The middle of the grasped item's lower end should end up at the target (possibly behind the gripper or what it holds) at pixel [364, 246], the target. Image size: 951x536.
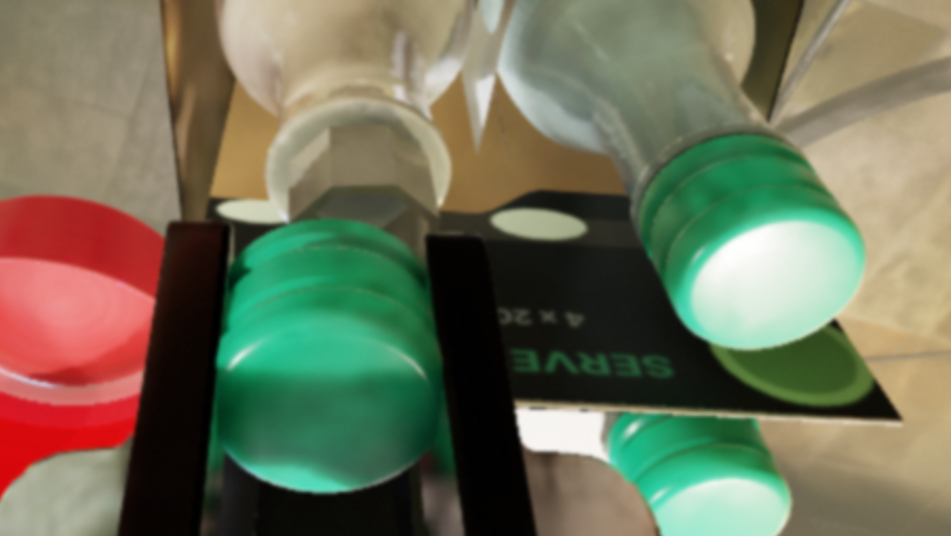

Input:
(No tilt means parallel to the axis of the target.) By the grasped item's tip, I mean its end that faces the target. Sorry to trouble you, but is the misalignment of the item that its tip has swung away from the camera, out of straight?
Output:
Yes
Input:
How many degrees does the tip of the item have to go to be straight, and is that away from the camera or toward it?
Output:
3°, toward the camera
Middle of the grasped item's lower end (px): (327,305)
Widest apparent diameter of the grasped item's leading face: 218 px
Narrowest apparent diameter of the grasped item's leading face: 169 px
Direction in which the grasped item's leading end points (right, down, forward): [-0.04, -0.46, 0.89]
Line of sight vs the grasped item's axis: 41 degrees
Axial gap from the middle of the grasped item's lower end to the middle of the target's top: 10 mm
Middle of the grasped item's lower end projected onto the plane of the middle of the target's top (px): (325,248)
